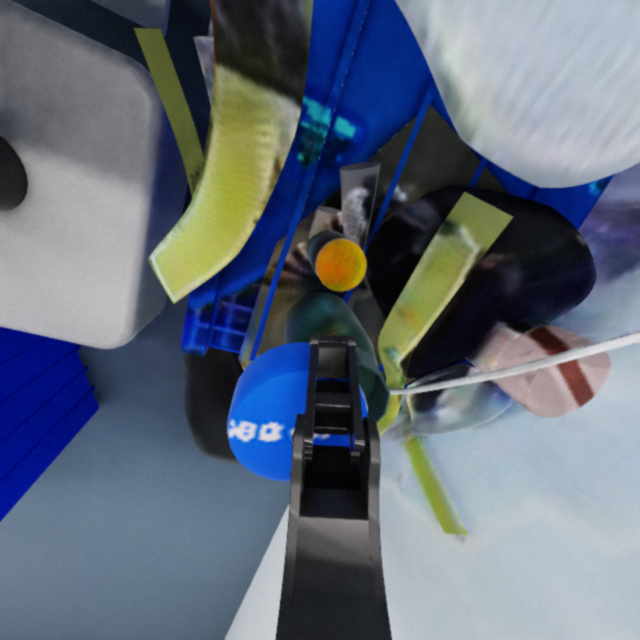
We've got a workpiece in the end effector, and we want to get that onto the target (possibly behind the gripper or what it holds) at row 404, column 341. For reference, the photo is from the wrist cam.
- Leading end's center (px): (297, 397)
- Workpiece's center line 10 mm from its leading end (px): (299, 408)
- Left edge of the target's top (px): (292, 415)
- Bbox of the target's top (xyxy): [292, 362, 389, 441]
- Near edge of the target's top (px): (334, 363)
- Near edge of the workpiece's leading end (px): (284, 343)
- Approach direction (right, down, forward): [-0.13, -0.40, 0.91]
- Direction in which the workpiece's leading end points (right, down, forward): [-0.18, -0.37, 0.91]
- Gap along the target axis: 8.7 mm
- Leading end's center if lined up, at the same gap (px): (344, 414)
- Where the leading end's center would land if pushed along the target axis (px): (296, 388)

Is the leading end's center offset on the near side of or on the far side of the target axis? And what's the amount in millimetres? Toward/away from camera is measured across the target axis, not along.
Near side, 21.0 mm

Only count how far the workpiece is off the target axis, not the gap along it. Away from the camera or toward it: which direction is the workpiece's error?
Toward the camera.

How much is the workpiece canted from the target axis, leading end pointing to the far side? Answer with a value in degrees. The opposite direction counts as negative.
0.8

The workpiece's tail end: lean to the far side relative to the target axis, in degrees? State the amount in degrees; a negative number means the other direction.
-0.8
